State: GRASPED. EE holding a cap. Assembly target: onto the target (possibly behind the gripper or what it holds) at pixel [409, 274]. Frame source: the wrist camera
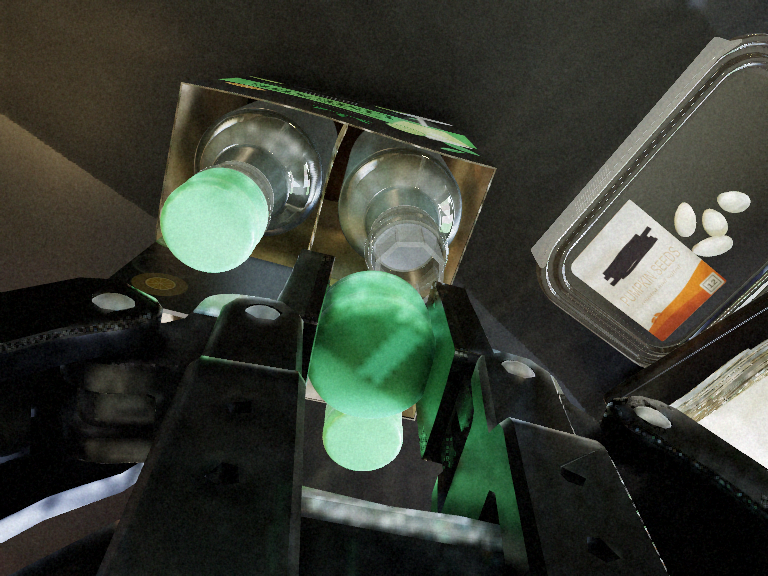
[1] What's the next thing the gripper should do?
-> Swing the cap's back end 4° away from the viewer, pivoting on its leading end. Move the cap 10 mm to the right and 3 mm away from the viewer. Then push it straight on.
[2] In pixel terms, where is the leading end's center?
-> (371, 324)
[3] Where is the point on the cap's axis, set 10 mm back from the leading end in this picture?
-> (371, 344)
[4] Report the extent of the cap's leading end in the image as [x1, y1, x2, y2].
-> [314, 270, 429, 376]
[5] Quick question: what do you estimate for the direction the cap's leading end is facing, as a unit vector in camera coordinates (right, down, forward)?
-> [-0.02, -0.33, 0.94]
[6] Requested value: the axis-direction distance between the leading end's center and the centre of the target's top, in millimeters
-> 34
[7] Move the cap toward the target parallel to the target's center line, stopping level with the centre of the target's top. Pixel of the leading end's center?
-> (372, 268)
